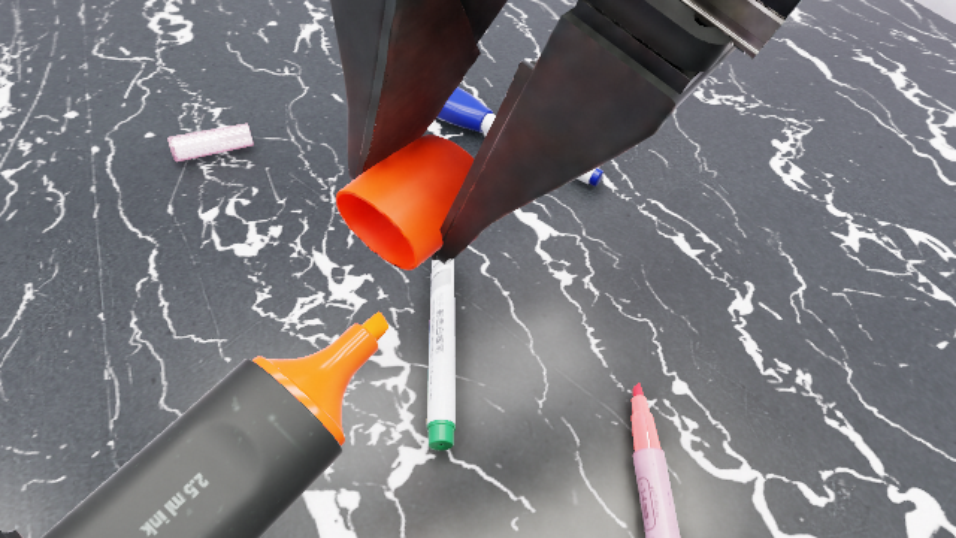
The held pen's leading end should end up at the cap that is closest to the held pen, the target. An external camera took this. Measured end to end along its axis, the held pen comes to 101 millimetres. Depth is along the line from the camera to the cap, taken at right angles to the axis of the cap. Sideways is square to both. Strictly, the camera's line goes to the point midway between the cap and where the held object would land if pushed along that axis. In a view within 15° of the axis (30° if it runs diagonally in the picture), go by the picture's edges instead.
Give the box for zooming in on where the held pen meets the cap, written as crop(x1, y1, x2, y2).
crop(250, 80, 550, 380)
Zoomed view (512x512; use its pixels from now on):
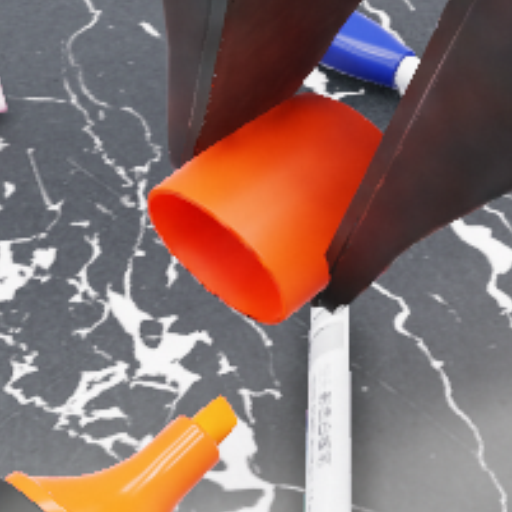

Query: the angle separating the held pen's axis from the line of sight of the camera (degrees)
69 degrees

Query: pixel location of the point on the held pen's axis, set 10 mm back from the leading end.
(178, 457)

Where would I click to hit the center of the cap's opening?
(215, 257)

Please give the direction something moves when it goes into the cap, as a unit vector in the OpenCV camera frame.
[0.59, -0.57, 0.56]

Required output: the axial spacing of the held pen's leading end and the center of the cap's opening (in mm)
14.1 mm

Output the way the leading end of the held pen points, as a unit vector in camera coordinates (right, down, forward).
[0.61, -0.61, 0.50]

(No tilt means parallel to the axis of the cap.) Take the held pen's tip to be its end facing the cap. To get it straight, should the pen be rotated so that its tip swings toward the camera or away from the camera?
Away from the camera

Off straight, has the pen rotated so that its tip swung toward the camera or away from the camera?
Toward the camera

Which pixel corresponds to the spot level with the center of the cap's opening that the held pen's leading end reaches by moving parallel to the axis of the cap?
(301, 342)

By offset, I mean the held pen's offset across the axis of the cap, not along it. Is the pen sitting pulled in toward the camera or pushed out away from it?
Pulled in toward the camera, 3.0 mm.

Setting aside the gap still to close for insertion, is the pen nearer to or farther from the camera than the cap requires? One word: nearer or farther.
nearer

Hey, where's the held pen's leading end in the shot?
(232, 405)
